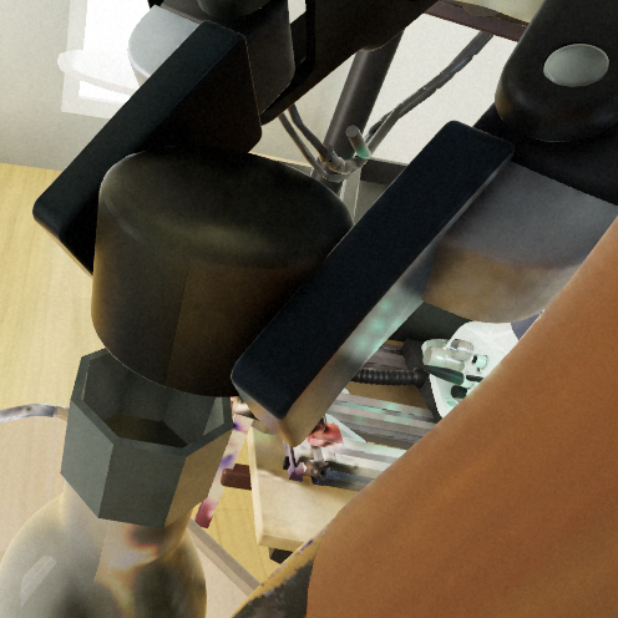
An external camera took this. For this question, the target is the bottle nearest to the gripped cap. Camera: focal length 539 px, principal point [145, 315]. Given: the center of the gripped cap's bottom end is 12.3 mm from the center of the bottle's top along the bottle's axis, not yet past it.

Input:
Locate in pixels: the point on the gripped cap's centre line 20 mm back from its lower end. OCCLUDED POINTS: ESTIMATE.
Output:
[231, 191]

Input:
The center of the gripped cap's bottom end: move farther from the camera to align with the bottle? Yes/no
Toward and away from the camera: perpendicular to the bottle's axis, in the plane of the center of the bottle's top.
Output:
no

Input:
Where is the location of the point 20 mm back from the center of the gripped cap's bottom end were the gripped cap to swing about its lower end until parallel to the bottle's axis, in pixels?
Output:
[238, 187]

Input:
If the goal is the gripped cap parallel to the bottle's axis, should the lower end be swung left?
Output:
yes

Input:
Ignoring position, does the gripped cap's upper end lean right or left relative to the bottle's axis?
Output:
left

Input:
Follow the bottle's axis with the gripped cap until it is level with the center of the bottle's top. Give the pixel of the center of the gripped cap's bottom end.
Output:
[180, 383]

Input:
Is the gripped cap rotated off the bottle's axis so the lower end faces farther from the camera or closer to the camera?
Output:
farther

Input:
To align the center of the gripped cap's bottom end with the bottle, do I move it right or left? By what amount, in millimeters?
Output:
left, 4 mm

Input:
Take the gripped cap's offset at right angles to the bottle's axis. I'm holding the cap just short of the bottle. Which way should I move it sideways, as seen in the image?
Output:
Left.

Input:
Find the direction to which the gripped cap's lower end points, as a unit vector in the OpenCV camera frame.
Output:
[-0.13, 0.77, 0.63]

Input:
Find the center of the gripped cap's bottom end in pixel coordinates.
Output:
[199, 319]

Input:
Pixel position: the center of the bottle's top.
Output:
[153, 390]

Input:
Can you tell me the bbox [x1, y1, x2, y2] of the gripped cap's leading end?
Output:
[90, 259, 307, 401]

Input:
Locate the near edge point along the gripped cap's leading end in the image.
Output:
[181, 397]
